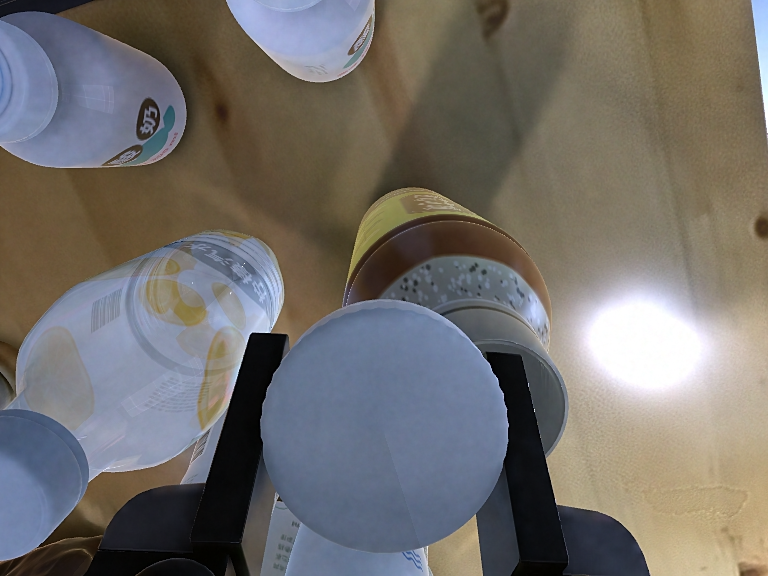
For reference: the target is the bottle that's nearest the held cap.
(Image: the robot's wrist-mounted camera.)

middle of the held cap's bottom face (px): [383, 405]
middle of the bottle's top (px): [486, 413]
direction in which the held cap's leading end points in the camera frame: [-0.01, -0.05, 1.00]
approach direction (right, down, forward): [-0.02, -0.25, 0.97]
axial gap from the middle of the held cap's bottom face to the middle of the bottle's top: 5.3 mm
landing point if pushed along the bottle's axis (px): [383, 392]
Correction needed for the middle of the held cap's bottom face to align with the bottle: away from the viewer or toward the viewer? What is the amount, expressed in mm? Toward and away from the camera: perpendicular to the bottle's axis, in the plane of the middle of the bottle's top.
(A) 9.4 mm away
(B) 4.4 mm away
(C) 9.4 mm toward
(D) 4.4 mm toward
A
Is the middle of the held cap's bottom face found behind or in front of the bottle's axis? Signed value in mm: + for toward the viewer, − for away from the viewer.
9.4
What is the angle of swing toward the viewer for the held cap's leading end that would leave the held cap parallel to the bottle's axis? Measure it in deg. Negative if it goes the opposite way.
11
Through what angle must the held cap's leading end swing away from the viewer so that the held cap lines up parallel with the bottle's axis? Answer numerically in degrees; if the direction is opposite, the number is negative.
-11
